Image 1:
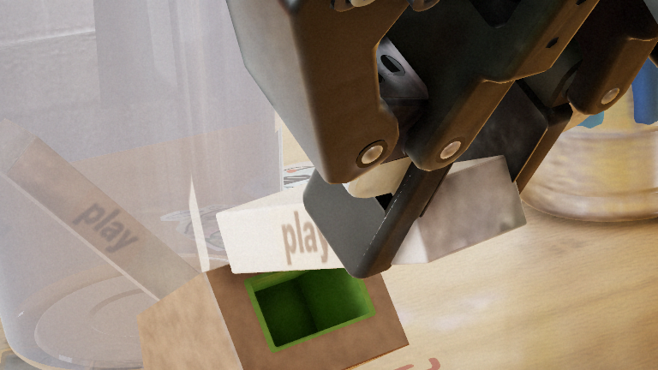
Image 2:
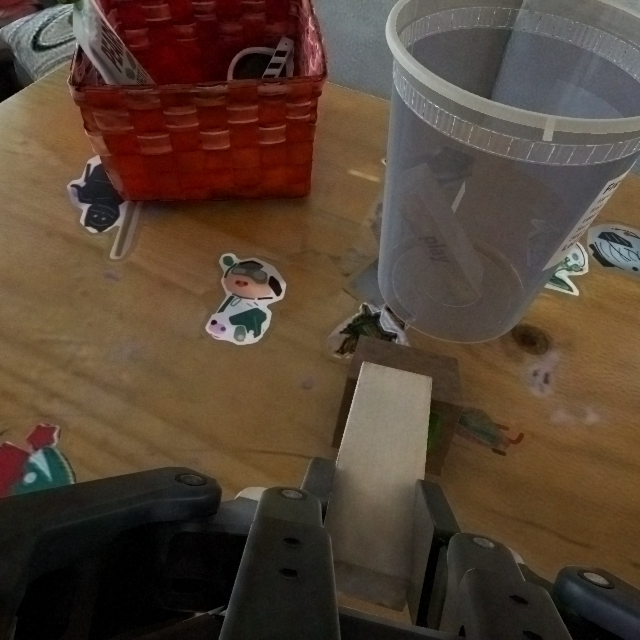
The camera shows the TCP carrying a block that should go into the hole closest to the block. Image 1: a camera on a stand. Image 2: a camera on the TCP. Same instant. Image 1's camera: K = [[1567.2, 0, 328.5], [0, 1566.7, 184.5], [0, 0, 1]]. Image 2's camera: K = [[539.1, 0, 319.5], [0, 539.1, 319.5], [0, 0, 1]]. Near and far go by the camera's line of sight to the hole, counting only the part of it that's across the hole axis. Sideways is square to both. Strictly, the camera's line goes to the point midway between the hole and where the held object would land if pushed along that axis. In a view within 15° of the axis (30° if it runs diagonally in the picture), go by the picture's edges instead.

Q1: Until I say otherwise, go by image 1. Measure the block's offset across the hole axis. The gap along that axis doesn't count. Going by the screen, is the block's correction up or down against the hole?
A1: The correction is down on the screen.
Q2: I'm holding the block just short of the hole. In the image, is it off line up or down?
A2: up
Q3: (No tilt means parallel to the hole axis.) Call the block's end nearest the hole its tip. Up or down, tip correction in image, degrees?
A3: Down 13°
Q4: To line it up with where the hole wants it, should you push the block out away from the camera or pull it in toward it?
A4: Push out
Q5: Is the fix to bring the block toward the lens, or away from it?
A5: Away from the lens, 2.7 mm.
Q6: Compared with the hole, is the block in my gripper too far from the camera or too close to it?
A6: It's too close to the camera.
